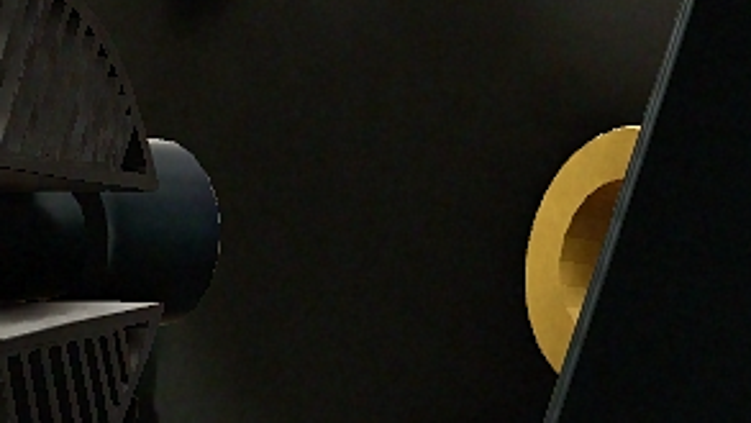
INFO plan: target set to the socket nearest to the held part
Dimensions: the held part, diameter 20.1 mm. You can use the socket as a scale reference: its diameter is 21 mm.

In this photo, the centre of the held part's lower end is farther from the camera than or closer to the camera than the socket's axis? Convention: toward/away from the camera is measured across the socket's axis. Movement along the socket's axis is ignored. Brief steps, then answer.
Leading end at (165, 231), socket at (614, 258)
Gap along the axis ≈ 58.8 mm
Pushed straight in, it lands at (559, 285)
Its miss has a component of 49.9 px farther from the camera
Scale that way ≈ 5.12 px/mm
Offset = 49.9 / 5.12 = 9.7 mm
So: Farther
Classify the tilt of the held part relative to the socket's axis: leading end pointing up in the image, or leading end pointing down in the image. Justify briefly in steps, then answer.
Leading end at (165, 231)
10 mm back along its center line: (85, 238)
If it were straight, that would be at (81, 219)
The difference has a component of 17.2 px down in the image
At about 9.65 px/mm, that's 17.2 / 9.65 = 1.8 mm
Its back end leans asin(1.8 / 10) = 10° that way, so its leading end points up in the image
So: Up
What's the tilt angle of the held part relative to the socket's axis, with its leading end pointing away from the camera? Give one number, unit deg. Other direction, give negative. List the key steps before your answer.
If it were straight, the held part would be seen about 60° from end-on
It's seen about 53° from end-on
Its back end leans 60 - 53 = 7° closer to the camera, so its leading end points farther from the camera
So: 7
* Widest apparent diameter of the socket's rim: 162 px
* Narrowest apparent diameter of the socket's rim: 110 px
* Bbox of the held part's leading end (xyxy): [108, 139, 226, 324]
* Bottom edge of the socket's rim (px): (600, 339)
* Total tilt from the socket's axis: 13 degrees
